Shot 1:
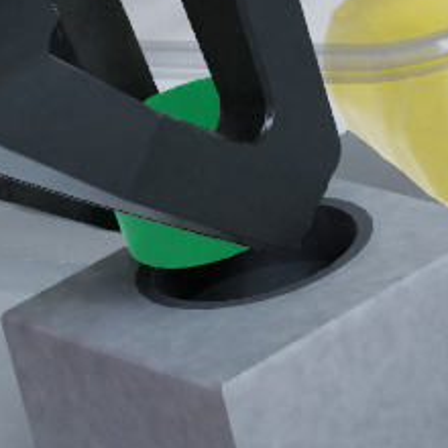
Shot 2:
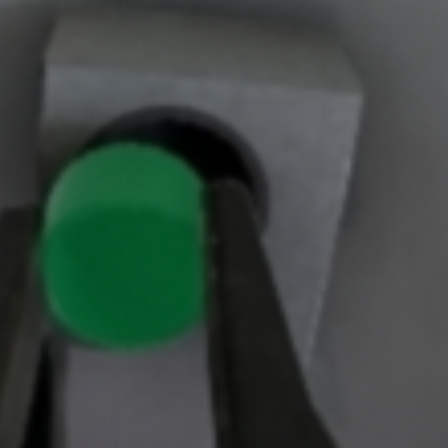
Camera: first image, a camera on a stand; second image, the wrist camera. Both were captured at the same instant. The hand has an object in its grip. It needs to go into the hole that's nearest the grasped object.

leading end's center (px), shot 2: (130, 219)
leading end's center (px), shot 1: (219, 215)
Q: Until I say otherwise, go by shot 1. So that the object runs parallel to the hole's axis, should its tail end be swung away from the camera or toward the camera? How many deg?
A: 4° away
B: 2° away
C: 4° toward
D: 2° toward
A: A
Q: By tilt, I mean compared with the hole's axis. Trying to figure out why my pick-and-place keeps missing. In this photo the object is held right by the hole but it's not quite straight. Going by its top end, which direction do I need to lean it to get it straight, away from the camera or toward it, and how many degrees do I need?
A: Away from the camera, 4°
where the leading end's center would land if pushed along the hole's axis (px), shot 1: (226, 245)
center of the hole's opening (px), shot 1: (254, 251)
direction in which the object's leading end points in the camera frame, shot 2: [0.09, -0.59, 0.81]
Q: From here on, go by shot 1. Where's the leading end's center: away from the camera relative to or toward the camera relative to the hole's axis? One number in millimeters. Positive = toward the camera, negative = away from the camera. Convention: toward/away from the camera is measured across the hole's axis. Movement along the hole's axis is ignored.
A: -4
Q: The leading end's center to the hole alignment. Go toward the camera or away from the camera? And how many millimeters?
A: toward, 4 mm
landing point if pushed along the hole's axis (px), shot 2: (131, 205)
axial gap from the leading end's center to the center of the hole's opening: 4 mm
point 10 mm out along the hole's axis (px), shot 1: (234, 169)
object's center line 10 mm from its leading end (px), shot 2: (126, 268)
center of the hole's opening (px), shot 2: (167, 207)
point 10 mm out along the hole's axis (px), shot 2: (166, 246)
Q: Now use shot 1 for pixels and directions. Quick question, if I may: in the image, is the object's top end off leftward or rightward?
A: It is off 5° leftward.
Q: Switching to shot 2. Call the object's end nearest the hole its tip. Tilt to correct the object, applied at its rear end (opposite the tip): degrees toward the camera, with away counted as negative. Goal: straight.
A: 7°
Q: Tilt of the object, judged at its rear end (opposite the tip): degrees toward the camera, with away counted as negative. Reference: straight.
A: -7°
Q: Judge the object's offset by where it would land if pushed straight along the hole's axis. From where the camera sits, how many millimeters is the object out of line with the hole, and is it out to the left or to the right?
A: 5 mm, to the left
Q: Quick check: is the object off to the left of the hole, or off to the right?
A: It's off to the left.
